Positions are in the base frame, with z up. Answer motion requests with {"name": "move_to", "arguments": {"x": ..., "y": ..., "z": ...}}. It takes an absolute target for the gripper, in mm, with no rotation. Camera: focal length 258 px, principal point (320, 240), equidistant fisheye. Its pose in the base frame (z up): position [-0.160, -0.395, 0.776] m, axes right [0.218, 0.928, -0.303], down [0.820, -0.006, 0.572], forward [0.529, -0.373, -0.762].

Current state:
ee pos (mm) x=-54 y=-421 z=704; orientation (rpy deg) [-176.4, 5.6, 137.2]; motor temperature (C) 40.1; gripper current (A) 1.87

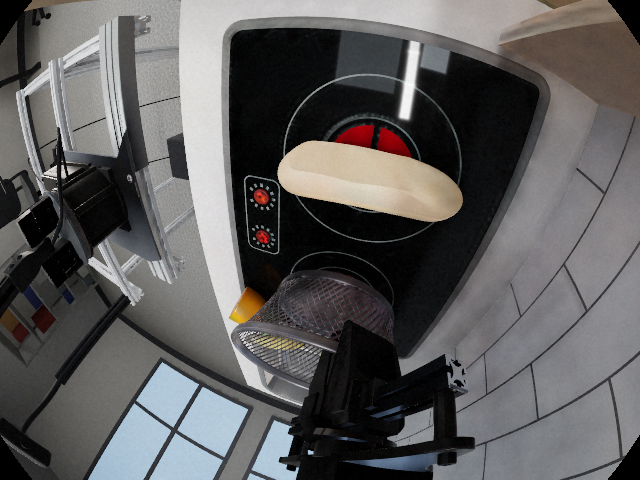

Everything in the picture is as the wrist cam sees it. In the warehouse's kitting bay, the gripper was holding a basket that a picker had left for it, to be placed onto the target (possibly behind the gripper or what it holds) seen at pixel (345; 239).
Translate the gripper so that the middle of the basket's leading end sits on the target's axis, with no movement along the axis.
{"name": "move_to", "arguments": {"x": -91, "y": -415, "z": 704}}
